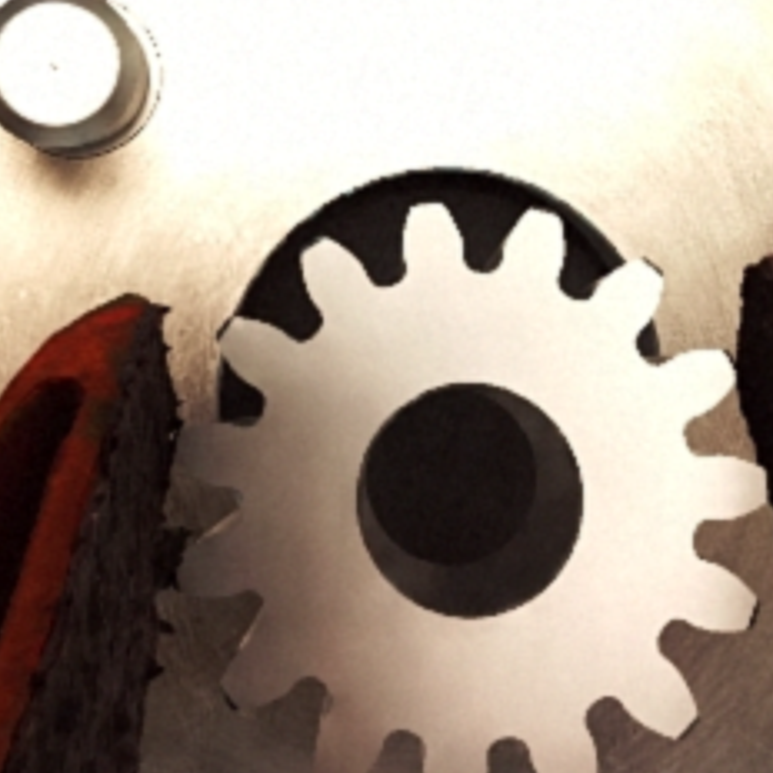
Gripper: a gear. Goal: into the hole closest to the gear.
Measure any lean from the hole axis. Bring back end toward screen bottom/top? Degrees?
Toward screen bottom, 12°
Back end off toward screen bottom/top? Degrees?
Toward screen top, 12°
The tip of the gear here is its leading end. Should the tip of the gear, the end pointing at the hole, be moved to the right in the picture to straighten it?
No
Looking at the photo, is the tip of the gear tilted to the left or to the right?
To the right.
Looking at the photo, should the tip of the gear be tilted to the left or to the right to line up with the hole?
To the left.
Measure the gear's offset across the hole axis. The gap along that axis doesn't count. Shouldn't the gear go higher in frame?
Yes
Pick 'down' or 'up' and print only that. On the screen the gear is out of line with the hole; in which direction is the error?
down
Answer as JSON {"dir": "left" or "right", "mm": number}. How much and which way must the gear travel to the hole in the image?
{"dir": "right", "mm": 5.9}
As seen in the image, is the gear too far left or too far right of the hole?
Too far left
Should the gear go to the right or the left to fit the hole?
It should go to the right.
